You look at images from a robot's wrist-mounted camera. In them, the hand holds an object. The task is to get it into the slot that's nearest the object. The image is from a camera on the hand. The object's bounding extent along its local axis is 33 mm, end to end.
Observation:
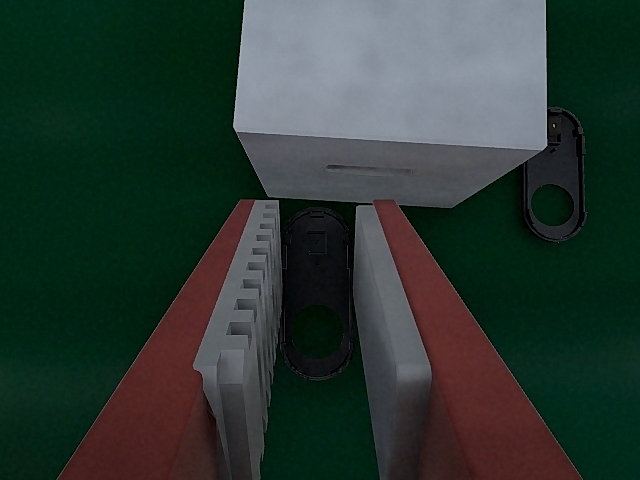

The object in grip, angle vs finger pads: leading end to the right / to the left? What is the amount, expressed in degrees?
0°
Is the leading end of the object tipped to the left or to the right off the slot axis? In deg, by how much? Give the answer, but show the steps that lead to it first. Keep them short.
Leading end at [316, 206]
30 mm back along its center line: [317, 365]
If it were straight, that would be at [306, 366]
The difference has a component of 10.1 px to the right
At about 5.41 px/mm, that's 10.1 / 5.41 = 1.9 mm
Its rear end leans asin(1.9 / 30) = 4° that way, so its leading end points to the left
Answer: left, 4°
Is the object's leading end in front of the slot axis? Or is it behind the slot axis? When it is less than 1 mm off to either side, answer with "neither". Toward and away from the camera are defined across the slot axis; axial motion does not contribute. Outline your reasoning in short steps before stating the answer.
Leading end at [316, 206], slot at [368, 171]
Gap along the axis ≈ 5.2 mm
Pushed straight in, it lands at [318, 180]
Its miss has a component of 11.0 px away from the viewer
Scale that way ≈ 1.52 px/mm
Offset = 11.0 / 1.52 = 7.2 mm
Answer: behind
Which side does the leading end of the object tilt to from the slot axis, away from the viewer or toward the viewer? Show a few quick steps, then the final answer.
If it were straight, the object would be seen about 78° from end-on
It's seen about 80° from end-on
Its rear end leans 80 - 78 = 2° away from the viewer, so its leading end points toward the viewer
Answer: toward
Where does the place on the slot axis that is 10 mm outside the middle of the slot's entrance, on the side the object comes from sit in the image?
[366, 227]
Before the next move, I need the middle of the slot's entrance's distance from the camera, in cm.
7.5 cm
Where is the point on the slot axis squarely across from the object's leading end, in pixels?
[367, 200]
